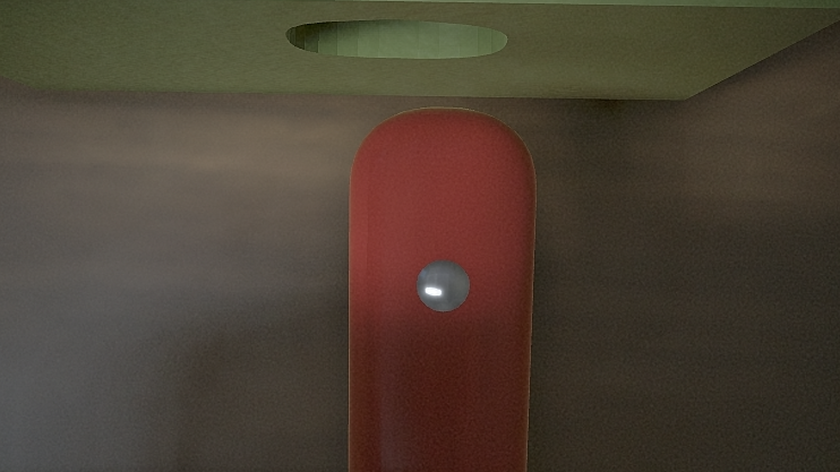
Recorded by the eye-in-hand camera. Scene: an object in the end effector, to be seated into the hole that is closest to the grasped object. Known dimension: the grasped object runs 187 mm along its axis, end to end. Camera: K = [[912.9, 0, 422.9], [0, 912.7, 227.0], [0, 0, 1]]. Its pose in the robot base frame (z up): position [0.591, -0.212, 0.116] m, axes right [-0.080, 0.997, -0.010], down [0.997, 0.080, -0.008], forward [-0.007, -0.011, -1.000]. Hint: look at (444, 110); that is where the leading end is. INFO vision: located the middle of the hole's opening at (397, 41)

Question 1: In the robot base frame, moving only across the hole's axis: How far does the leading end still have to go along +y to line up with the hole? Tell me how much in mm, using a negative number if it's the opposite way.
-4.4
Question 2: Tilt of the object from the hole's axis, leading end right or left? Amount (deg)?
0°
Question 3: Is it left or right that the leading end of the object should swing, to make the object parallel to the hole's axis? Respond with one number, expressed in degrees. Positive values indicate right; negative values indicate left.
0
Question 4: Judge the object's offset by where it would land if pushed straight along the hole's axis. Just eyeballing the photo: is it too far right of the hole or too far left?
It's too far right.
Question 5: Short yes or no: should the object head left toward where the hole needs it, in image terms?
Yes
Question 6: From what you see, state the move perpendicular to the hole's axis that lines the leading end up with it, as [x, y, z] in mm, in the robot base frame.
[0.3, -4.4, -0.3]
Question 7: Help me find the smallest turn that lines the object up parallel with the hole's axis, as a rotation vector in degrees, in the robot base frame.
[0, 4, 0]
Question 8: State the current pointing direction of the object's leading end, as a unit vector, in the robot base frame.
[-1.00, -0.06, -0.07]
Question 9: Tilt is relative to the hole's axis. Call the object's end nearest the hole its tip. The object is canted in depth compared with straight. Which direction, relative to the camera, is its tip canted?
Away from the camera
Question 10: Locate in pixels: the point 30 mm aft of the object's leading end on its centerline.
(437, 448)
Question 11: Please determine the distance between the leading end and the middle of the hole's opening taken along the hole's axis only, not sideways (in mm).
6.3 mm
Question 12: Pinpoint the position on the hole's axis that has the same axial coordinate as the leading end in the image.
(395, 110)
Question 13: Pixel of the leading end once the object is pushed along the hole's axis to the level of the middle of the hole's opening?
(445, 41)
